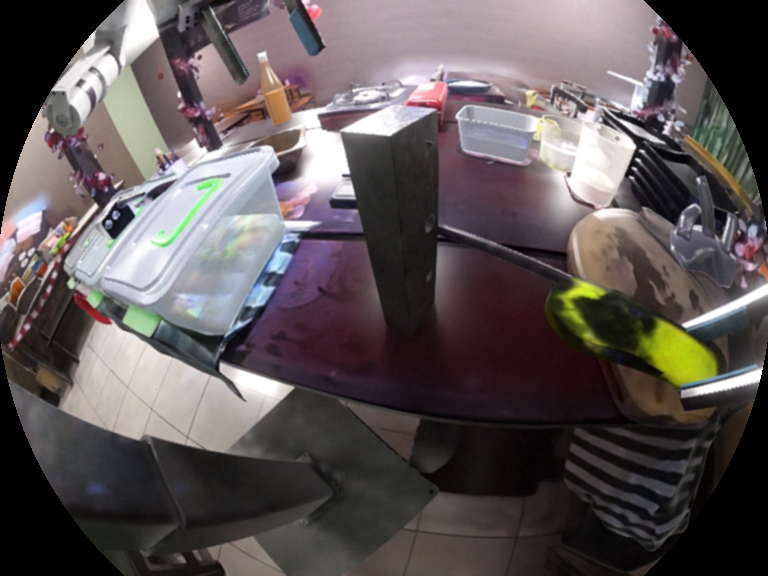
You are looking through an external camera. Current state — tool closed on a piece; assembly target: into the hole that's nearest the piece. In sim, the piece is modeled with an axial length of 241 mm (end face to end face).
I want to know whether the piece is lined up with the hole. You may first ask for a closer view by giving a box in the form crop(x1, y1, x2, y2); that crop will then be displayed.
crop(410, 170, 510, 270)
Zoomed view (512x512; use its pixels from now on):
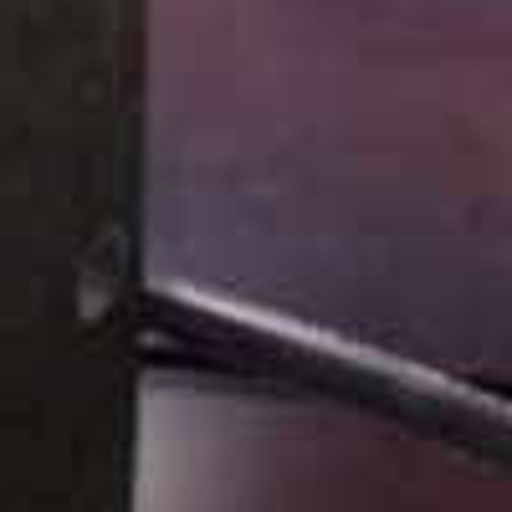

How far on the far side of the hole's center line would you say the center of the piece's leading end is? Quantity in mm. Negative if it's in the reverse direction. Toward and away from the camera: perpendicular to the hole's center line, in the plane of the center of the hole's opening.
1.5

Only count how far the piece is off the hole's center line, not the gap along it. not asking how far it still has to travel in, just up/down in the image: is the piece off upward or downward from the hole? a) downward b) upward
a

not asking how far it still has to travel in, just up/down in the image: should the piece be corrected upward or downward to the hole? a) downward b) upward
b

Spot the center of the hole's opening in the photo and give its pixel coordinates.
x=103, y=275

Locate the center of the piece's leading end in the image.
x=148, y=302

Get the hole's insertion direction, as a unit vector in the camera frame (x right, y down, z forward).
[-0.82, -0.40, 0.42]

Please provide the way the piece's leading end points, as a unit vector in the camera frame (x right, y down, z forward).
[-0.80, -0.38, 0.46]

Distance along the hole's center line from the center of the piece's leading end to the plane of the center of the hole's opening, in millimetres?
6.7 mm

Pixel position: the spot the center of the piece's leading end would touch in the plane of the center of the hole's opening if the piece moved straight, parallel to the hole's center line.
x=103, y=286

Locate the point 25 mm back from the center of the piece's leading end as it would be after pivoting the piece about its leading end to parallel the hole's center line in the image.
x=321, y=366
